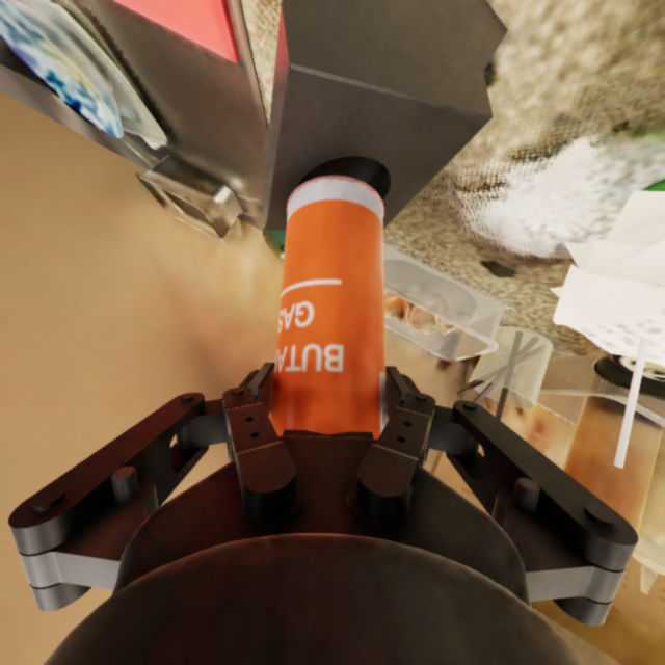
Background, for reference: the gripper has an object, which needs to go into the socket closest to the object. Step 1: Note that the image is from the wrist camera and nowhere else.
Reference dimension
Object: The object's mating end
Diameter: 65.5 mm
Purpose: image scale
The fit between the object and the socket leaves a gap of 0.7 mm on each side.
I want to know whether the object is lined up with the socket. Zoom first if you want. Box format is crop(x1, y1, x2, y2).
crop(90, 80, 490, 480)
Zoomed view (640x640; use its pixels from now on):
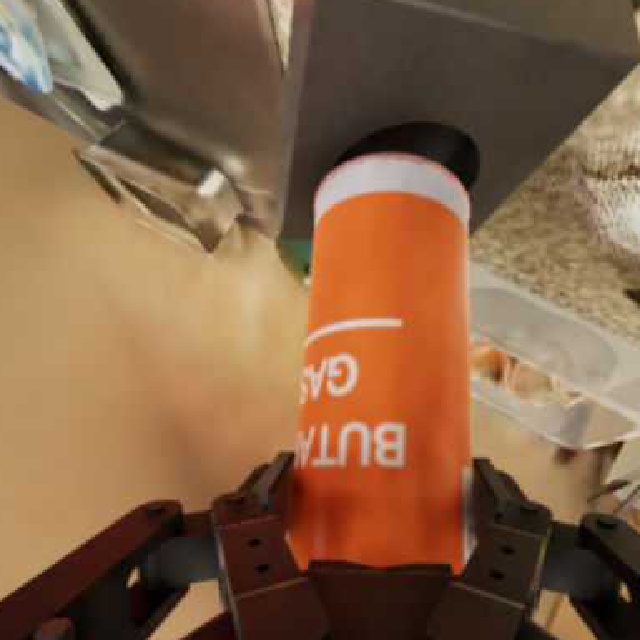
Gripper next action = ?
Tilt the object's back end 8.4° to the right and 8.9° away from the viewer, pivoting on its leading end. Shift the object 7.4 mm to the right and 5.3 mm away from the viewer. Then push it straight in.
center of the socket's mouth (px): (404, 182)
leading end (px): (391, 214)
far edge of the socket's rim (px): (408, 222)
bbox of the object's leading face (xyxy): [314, 149, 469, 258]
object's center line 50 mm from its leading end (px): (388, 322)
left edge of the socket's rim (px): (331, 197)
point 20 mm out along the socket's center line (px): (410, 225)
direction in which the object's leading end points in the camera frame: [0.03, -0.97, 0.24]
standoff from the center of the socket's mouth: 16.6 mm
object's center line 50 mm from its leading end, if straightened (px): (407, 327)
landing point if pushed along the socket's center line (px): (386, 178)
